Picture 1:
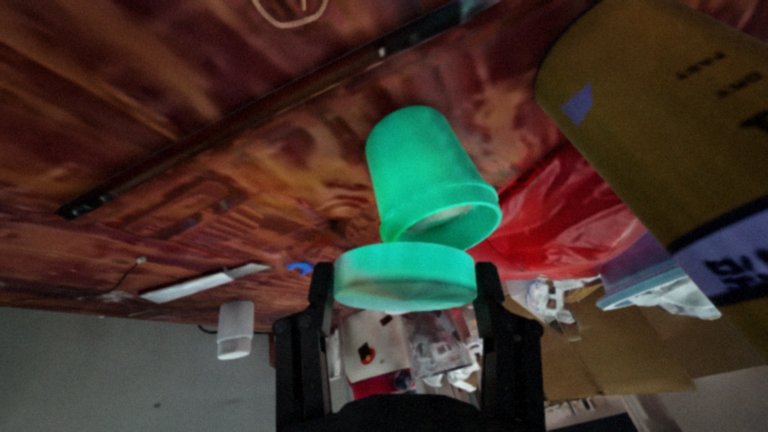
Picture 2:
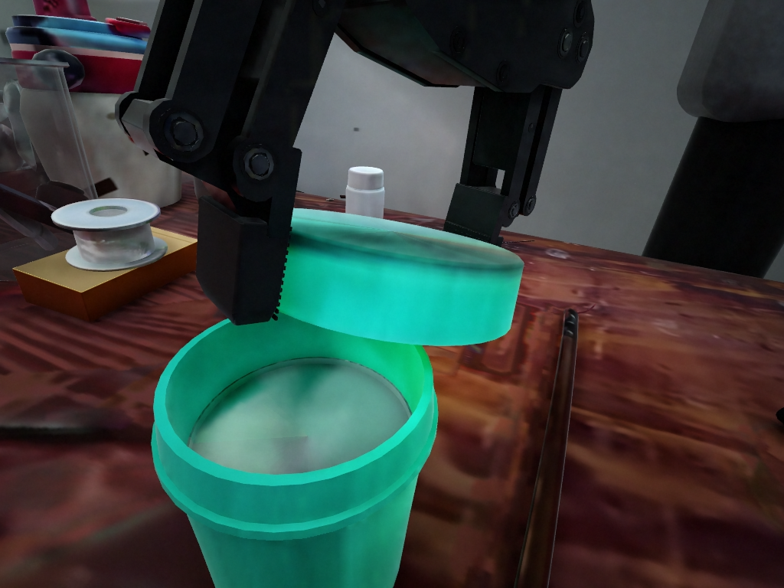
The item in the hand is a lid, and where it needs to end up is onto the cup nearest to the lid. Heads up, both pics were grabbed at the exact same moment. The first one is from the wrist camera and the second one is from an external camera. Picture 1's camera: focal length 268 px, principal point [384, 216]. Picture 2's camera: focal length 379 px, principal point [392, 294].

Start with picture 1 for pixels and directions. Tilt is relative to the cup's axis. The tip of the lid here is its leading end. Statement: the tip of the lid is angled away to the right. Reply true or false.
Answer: true

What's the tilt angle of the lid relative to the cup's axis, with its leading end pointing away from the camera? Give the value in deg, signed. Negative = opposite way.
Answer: -1

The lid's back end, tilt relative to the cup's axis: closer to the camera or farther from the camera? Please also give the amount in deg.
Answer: 1° farther

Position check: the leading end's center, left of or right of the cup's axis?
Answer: left

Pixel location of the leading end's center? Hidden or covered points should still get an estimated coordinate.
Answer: [403, 268]

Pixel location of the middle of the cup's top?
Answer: [445, 237]

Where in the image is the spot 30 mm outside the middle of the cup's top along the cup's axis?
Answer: [468, 294]

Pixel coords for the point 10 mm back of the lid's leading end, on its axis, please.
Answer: [403, 288]

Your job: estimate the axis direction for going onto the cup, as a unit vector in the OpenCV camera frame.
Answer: [-0.23, -0.82, 0.53]

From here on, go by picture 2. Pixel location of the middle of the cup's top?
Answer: [303, 365]

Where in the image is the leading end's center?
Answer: [381, 290]

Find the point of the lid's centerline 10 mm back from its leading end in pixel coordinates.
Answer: [388, 252]

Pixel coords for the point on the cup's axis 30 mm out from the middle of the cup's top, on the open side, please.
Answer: [296, 241]

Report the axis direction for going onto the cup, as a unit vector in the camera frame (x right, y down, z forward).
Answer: [-0.06, 0.88, 0.48]

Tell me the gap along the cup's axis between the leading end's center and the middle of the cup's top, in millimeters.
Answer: 10.5

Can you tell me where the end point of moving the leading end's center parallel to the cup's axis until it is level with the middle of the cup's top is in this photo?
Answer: [379, 324]

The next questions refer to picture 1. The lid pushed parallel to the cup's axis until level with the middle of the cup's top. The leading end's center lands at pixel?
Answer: [397, 248]

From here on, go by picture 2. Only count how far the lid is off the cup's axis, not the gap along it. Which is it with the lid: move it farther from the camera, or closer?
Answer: Move it closer to the camera, 16.7 mm.

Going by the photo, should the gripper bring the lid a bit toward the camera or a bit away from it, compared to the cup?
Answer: A bit toward the camera, 16.7 mm.
